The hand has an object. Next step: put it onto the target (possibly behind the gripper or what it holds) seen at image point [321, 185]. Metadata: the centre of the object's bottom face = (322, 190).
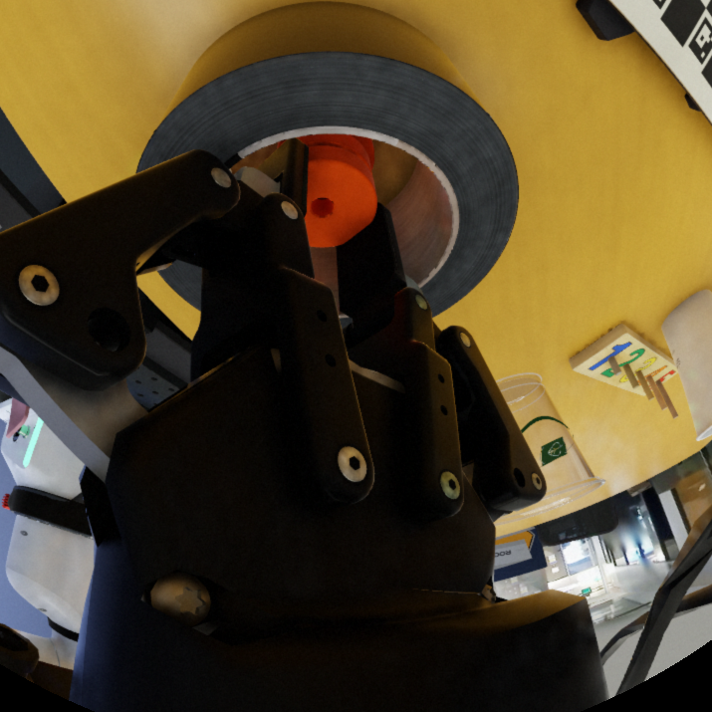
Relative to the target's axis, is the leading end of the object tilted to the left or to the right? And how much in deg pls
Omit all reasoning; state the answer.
right, 1°
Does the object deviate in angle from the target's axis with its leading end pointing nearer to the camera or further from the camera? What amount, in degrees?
further, 3°
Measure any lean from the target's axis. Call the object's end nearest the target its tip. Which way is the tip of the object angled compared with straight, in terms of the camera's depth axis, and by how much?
Away from the camera, 3°
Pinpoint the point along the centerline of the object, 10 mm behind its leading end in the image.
(322, 207)
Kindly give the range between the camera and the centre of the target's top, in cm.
15.5 cm
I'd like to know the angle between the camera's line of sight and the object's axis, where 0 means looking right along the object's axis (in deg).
35°
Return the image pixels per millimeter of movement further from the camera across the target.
2.3
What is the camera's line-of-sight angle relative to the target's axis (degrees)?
38°
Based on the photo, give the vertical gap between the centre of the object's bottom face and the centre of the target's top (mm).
2.6 mm
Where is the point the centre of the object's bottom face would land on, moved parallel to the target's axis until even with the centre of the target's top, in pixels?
(321, 185)
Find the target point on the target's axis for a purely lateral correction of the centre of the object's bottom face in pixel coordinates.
(321, 190)
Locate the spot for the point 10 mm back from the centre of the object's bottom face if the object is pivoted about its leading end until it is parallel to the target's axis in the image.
(322, 209)
